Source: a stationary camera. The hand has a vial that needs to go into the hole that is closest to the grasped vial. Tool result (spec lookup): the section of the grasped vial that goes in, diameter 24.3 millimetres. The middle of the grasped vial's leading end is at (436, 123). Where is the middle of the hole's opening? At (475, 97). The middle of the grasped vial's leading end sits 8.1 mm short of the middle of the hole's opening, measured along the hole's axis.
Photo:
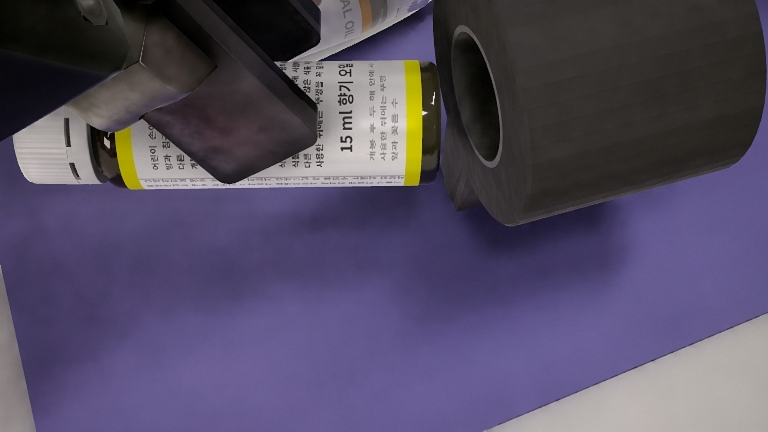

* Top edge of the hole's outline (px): (460, 31)
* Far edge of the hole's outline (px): (458, 102)
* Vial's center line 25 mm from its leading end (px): (306, 123)
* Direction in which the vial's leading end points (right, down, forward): [1.00, -0.01, 0.04]
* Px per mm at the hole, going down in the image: 5.3
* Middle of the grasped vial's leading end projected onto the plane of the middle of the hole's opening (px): (475, 113)
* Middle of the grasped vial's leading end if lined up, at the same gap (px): (435, 107)
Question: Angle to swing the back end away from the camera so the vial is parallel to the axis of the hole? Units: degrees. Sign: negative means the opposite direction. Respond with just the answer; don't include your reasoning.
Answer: -8.1
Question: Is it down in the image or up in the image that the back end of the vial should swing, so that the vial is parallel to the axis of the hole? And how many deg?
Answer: 13.5° down
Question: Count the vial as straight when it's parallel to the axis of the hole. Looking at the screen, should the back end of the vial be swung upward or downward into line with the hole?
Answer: downward
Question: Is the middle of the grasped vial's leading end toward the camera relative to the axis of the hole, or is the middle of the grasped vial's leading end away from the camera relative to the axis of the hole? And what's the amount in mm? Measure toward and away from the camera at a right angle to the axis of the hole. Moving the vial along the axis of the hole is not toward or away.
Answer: 2.1 mm away
